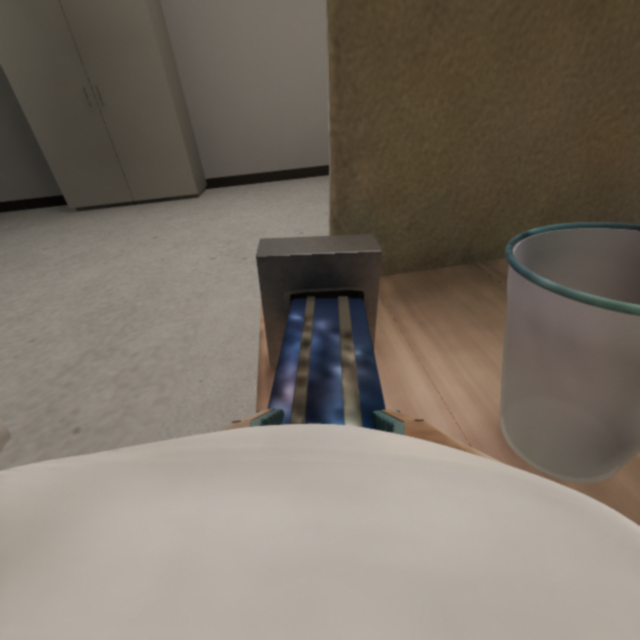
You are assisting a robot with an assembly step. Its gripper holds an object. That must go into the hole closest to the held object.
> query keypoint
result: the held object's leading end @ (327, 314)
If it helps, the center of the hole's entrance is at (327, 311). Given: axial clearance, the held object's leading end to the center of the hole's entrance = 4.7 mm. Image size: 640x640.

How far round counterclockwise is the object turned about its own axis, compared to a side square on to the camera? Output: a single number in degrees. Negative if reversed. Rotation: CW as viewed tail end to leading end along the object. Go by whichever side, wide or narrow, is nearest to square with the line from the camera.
+1

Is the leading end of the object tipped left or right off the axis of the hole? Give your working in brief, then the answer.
Leading end at (327, 314)
50 mm back along its center line: (327, 349)
If it were straight, that would be at (333, 352)
The difference has a component of 6.0 px left
At about 1.48 px/mm, that's 6.0 / 1.48 = 4.1 mm
Its tail end leans asin(4.1 / 50) = 5° that way, so its leading end points right
Answer: right

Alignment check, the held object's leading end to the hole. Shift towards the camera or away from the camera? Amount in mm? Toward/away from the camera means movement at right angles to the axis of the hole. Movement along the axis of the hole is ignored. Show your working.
Leading end at (327, 314), hole at (327, 311)
Gap along the axis ≈ 4.7 mm
Pushed straight in, it lands at (326, 311)
Its miss has a component of 0.2 px away from the camera
Scale that way ≈ 1.06 px/mm
Offset = 0.2 / 1.06 = 0.2 mm
Answer: towards, 0.2 mm

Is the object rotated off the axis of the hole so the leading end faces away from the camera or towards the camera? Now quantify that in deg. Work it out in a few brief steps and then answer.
If it were straight, the object would be seen about 31° from end-on
It's seen about 28° from end-on
Its tail end leans 31 - 28 = 3° towards the camera, so its leading end points away from the camera
Answer: away, 3°

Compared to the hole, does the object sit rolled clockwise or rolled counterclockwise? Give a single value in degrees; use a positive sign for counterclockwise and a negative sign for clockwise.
0
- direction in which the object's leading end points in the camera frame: [0.02, -0.48, 0.88]
